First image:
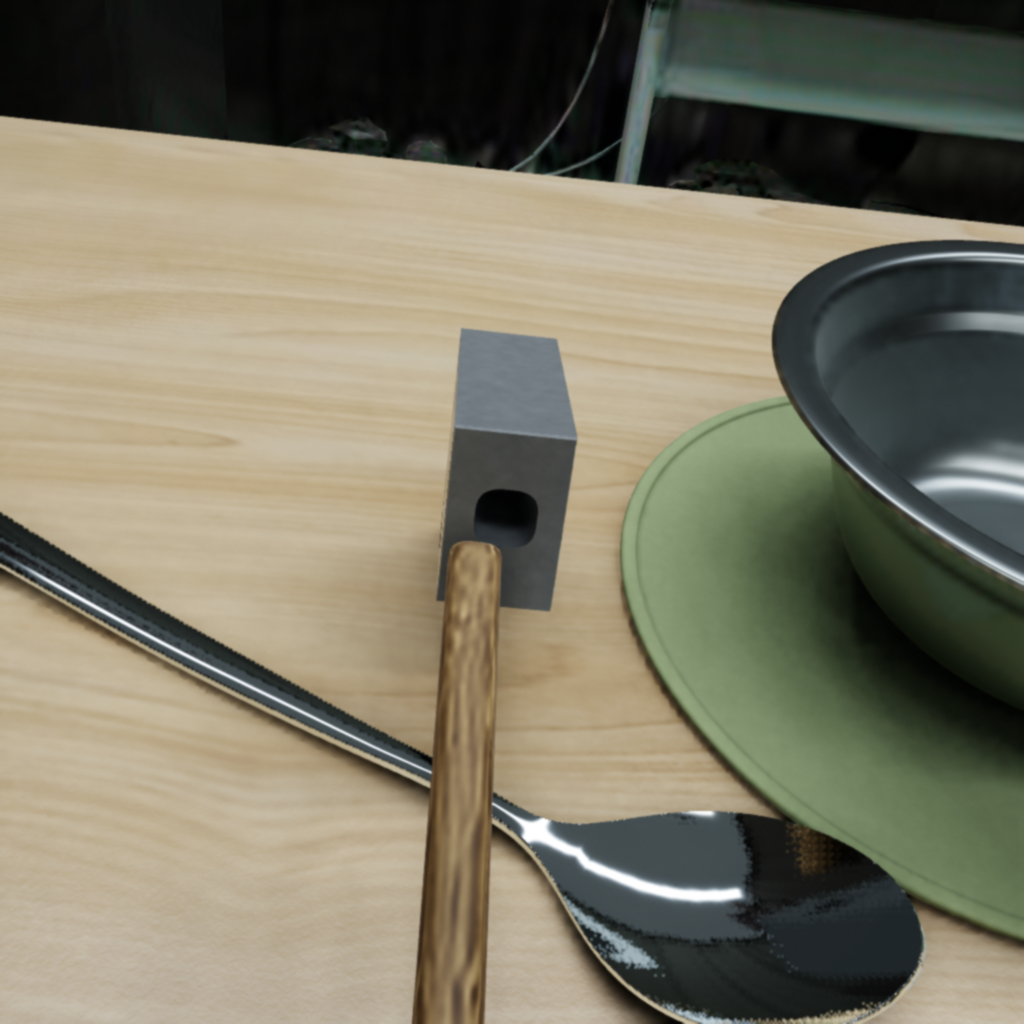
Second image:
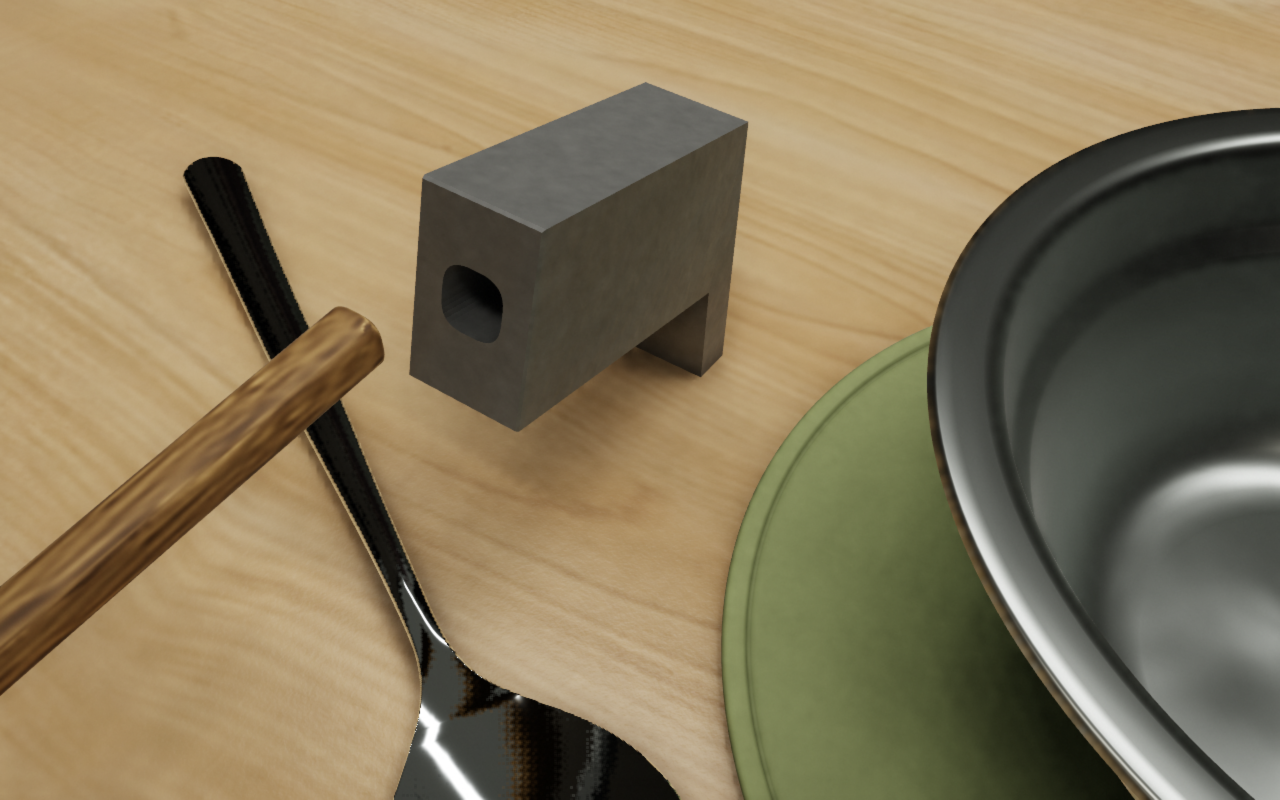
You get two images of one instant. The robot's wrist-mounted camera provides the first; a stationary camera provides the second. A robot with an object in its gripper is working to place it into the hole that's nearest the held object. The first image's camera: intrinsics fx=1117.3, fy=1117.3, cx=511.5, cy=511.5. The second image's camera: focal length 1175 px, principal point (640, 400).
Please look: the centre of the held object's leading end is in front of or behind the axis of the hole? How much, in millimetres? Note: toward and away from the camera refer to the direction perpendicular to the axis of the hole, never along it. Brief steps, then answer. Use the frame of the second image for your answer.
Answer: The second image: leading end at (362, 331), hole at (471, 304)
The first image: leading end at (474, 558), hole at (505, 518)
Let g be the gap along the axis, d the offset away from the second image's camera, and s the offset downward in the second image
s ≈ -3.4 mm
In the second image it looks 12.5 mm out along the axis: 0.72 g + 0.7 d + 0.01 s = 12.5
In the first image it looks -4.5 mm across the axis (right is positive): -0.8 d + 0.59 s = -4.5
Solving: g = 14.4 mm, d = 3.1 mm
Answer: Behind, 3.1 mm
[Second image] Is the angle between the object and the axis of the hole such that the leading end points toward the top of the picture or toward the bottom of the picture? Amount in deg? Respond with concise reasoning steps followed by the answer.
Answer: Leading end at (362, 331)
30 mm back along its center line: (161, 505)
If it were straight, that would be at (146, 447)
The difference has a component of 57.9 px toward the bottom of the picture
At about 10.2 px/mm, that's 57.9 / 10.2 = 5.7 mm
Its back end leans asin(5.7 / 30) = 11° that way, so its leading end points toward the top of the picture
Answer: Up, 11 degrees
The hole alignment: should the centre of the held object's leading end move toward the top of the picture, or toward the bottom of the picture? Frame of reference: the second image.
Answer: Down
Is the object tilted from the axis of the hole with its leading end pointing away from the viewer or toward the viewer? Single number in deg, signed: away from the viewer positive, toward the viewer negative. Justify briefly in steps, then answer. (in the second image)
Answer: If it were straight, the object would be seen about 51° from end-on
It's seen about 63° from end-on
Its back end leans 63 - 51 = 12° away from the viewer, so its leading end points toward the viewer
Answer: -12
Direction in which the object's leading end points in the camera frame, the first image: [0.01, -0.65, 0.76]
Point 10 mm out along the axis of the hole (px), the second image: (418, 334)
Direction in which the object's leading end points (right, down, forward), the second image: [0.55, -0.62, 0.56]
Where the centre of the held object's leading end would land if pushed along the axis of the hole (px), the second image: (442, 288)
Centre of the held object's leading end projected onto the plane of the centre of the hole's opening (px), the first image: (475, 514)
